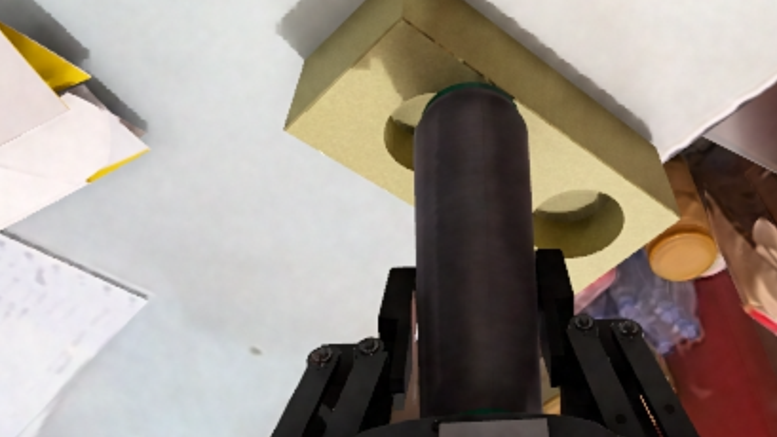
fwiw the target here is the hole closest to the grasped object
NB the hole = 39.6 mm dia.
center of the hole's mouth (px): (438, 135)
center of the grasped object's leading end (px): (470, 121)
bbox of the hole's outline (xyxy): [383, 92, 493, 175]
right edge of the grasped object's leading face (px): (519, 120)
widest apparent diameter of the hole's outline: 110 px
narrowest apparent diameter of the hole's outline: 83 px
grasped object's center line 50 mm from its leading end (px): (475, 241)
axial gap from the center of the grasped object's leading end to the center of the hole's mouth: 7 mm
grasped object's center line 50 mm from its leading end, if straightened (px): (475, 243)
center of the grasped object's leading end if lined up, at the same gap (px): (438, 148)
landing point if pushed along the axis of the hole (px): (470, 109)
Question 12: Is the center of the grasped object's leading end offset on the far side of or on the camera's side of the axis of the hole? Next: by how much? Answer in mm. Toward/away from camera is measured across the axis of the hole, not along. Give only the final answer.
camera's side, 12 mm
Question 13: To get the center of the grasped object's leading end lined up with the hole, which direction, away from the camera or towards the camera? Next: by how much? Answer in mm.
away, 12 mm
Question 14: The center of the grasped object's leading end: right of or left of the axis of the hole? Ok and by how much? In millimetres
right, 11 mm
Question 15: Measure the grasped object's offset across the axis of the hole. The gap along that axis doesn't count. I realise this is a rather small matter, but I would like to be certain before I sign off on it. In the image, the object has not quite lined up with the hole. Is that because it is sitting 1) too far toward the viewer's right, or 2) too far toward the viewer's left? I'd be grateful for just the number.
1
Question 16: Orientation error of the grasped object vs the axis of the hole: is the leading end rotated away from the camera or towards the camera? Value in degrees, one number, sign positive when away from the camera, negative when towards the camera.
1
